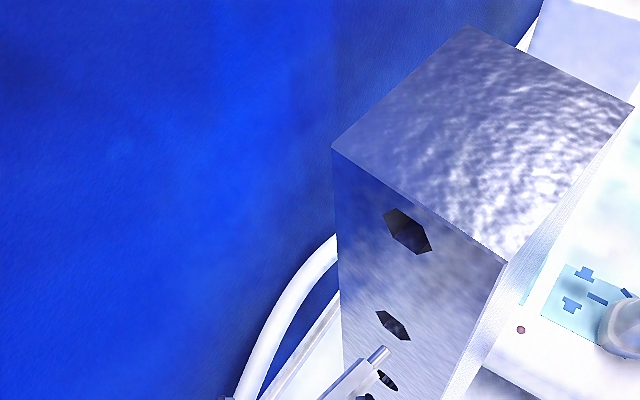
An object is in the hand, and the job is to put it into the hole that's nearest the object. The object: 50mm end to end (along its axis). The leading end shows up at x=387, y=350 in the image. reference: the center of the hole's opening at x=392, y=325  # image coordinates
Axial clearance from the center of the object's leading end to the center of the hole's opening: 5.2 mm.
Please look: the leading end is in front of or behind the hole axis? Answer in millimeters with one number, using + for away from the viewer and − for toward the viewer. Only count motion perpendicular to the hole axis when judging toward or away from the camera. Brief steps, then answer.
Leading end at x=387, y=350, hole at x=392, y=325
Gap along the axis ≈ 5.2 mm
Pushed straight in, it lands at x=403, y=331
Its miss has a component of 3.2 px toward the viewer
Scale that way ≈ 1.54 px/mm
Offset = 3.2 / 1.54 = 2.1 mm
So: -2.1

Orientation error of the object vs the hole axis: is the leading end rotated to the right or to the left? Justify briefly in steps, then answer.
Leading end at x=387, y=350
10 mm back along its center line: x=351, y=385
If it were straight, that would be at x=354, y=388
The difference has a component of 4.1 px to the left
At about 5.36 px/mm, that's 4.1 / 5.36 = 0.8 mm
Its tail end leans asin(0.8 / 10) = 5° that way, so its leading end points to the right
So: right
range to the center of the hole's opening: 12.1 cm
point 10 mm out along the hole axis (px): x=361, y=361
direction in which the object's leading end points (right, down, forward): [0.73, -0.58, 0.36]
